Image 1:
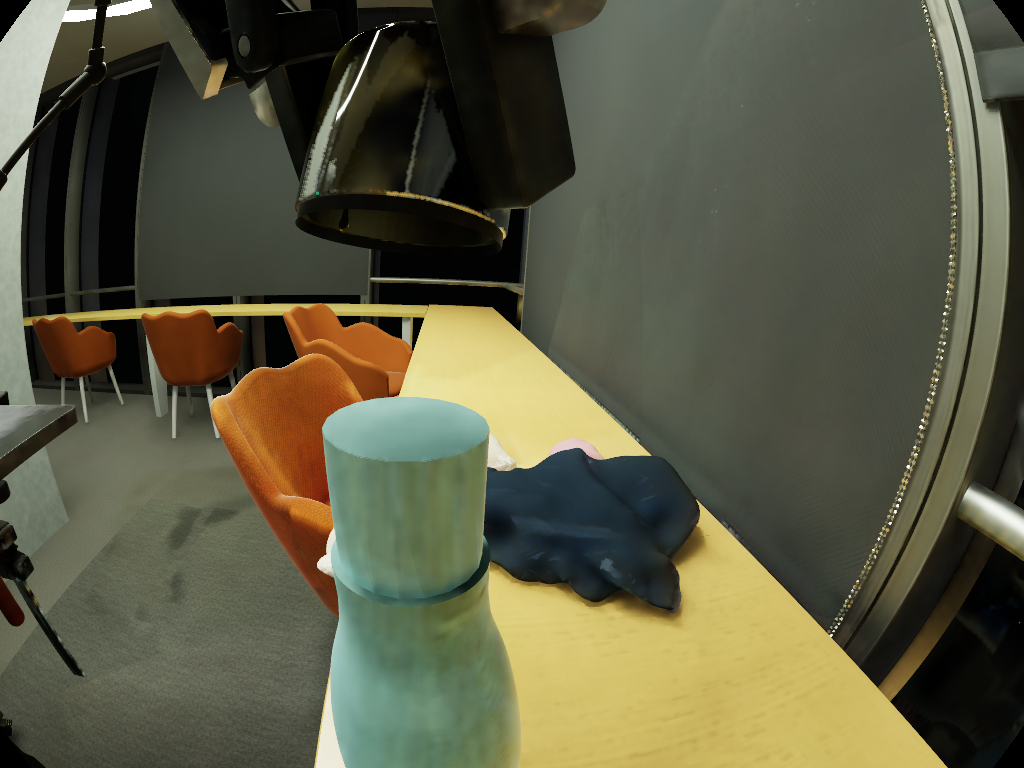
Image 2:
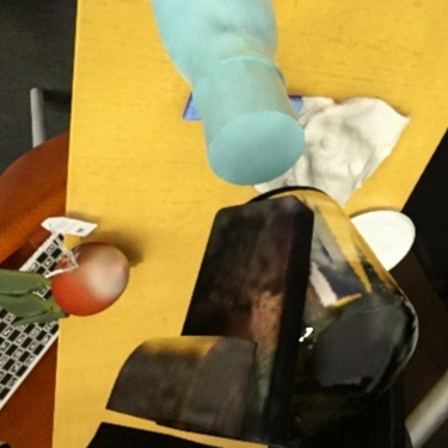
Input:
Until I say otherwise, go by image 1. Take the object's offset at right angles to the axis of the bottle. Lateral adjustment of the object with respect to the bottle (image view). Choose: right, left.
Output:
Right
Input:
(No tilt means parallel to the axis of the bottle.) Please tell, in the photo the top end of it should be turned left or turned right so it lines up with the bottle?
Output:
left
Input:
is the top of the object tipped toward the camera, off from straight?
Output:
no
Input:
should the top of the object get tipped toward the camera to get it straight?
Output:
yes
